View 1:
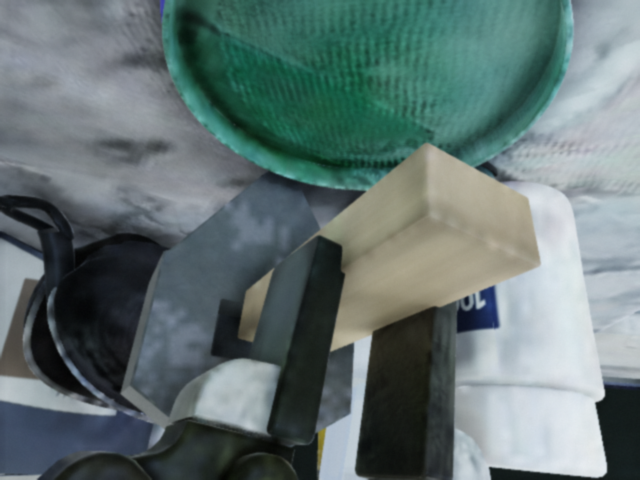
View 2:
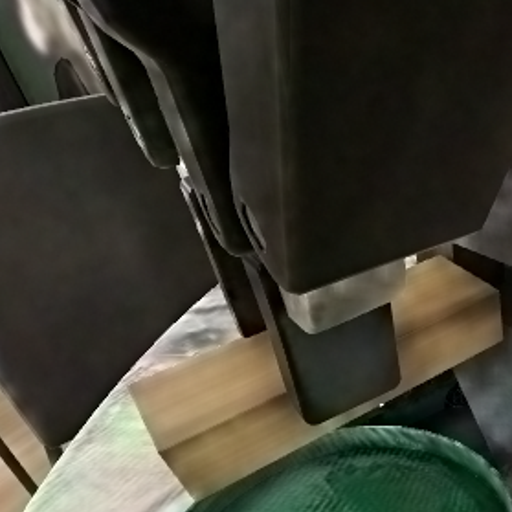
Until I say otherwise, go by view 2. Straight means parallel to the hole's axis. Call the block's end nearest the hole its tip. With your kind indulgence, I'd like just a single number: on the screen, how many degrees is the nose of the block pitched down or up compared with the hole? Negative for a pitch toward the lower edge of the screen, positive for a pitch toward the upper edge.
+2°
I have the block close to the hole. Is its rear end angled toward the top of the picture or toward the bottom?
Bottom
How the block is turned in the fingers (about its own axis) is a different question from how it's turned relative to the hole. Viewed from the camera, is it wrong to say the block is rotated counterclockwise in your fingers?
No
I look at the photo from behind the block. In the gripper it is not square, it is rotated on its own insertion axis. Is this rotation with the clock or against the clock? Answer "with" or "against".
against
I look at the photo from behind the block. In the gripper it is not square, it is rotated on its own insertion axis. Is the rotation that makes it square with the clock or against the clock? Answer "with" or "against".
with
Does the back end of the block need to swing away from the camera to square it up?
No
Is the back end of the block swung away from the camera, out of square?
Yes
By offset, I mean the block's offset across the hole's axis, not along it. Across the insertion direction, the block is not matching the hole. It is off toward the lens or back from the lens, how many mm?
Back from the lens, 6.3 mm.
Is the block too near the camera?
No
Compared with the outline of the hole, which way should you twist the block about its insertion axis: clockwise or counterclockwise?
Twist it counterclockwise.
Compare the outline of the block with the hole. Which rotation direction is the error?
Clockwise
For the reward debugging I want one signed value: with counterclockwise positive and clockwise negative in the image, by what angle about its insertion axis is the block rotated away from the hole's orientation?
-3°
